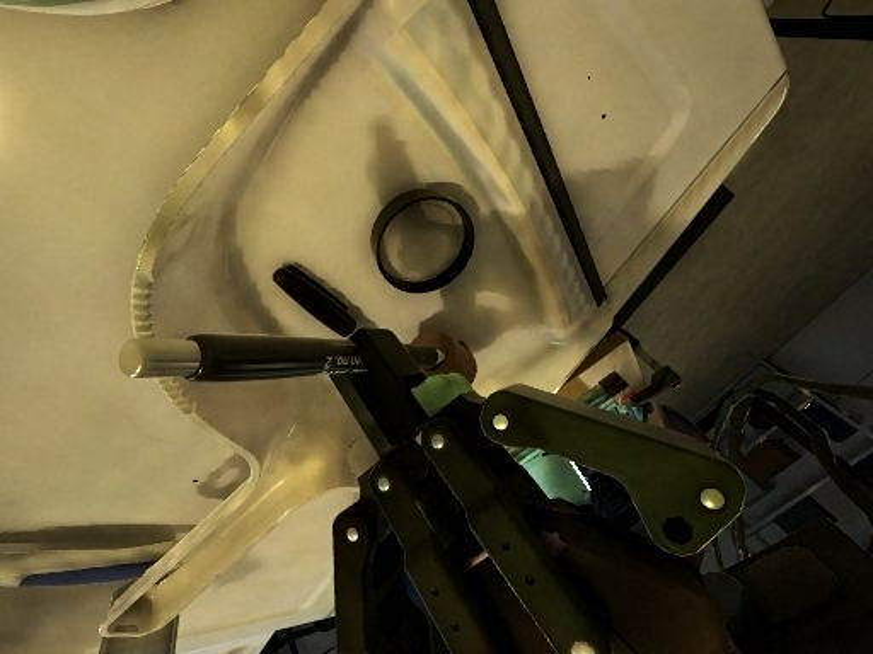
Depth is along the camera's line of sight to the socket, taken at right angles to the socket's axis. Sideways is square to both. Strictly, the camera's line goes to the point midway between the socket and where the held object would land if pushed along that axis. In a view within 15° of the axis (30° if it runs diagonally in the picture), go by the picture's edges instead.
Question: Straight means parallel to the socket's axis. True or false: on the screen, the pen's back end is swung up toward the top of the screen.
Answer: False
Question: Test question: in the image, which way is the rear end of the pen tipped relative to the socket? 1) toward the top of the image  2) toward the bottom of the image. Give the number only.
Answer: 2
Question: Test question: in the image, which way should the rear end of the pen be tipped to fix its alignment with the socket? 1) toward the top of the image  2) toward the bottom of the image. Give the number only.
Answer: 1
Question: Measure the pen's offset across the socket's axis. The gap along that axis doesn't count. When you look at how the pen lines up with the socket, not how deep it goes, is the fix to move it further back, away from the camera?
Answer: Yes
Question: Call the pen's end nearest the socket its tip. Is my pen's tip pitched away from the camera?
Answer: Yes.
